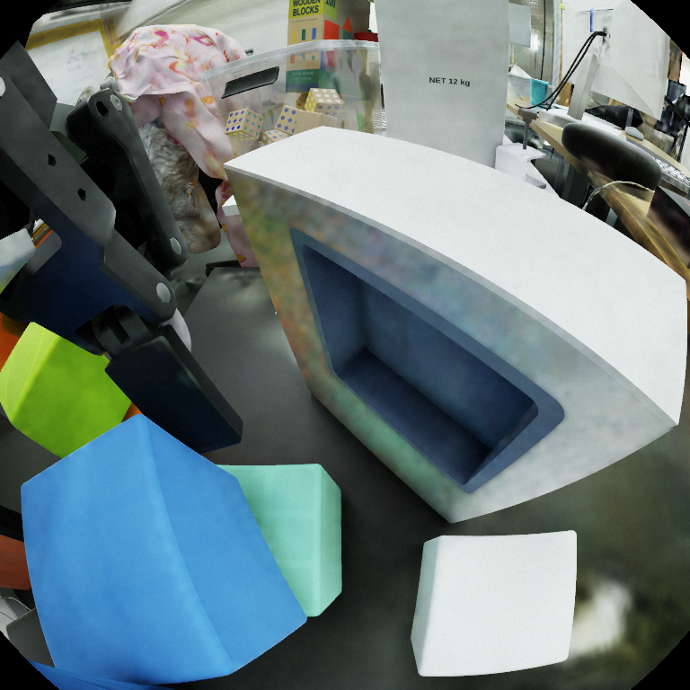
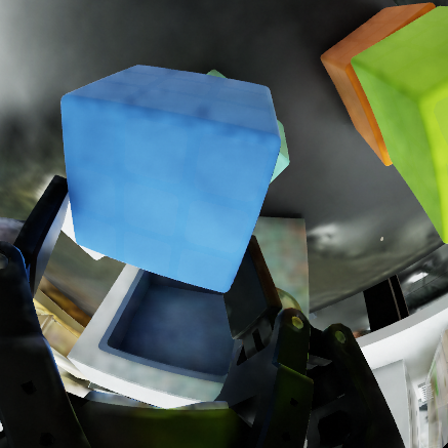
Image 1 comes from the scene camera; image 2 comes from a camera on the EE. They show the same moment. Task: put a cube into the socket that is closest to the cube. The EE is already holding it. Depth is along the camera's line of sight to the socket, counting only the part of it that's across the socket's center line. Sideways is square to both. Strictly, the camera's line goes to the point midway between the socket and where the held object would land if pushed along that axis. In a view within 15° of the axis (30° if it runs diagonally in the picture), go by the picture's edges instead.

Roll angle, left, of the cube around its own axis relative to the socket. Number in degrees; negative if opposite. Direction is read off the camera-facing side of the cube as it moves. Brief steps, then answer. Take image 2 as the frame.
Across its leading end, its midline runs from [105, 204] to [237, 242]
Matched to the socket, that would run from [106, 204] to [237, 242]
So it's rolled about 1° right
Answer: -1

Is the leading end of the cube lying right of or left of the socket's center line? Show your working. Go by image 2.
Leading end at [168, 223], socket at [179, 315]
Gap along the axis ≈ 59.6 mm
Pushed straight in, it lands at [181, 304]
Its miss has a component of 3.5 px right
Scale that way ≈ 1.85 px/mm
Offset = 3.5 / 1.85 = 1.9 mm
Answer: Right

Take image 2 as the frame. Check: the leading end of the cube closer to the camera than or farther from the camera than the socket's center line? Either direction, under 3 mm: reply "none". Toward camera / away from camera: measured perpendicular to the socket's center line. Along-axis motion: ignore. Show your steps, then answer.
Image 2: leading end at [168, 223], socket at [179, 315]
Image 1: leading end at [233, 541], socket at [396, 384]
Let g be the gap along the axis, d the offset away from image 2's camera, and s the offset to the right in image 2
s ≈ 1.9 mm
In image 2 it looks 38.2 mm out along the axis: 0.54 g + 0.84 d - 0.01 s = 38.2
In image 1 it looks 57.6 mm out along the axis: 0.93 g + 0.27 d + 0.26 s = 57.6
Solving: g = 59.3 mm, d = 7.4 mm
Answer: Farther
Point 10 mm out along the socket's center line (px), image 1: [369, 410]
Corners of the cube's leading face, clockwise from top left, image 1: [141, 409], [236, 472], [310, 618], [237, 681]
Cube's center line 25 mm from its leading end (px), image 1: [163, 569]
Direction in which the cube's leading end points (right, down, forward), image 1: [0.86, -0.46, 0.21]
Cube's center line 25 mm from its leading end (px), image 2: [174, 173]
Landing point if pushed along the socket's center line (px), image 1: [399, 400]

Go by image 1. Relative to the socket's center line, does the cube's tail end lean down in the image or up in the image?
Up

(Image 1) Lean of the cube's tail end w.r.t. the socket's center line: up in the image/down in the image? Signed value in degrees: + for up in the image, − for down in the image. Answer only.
+12
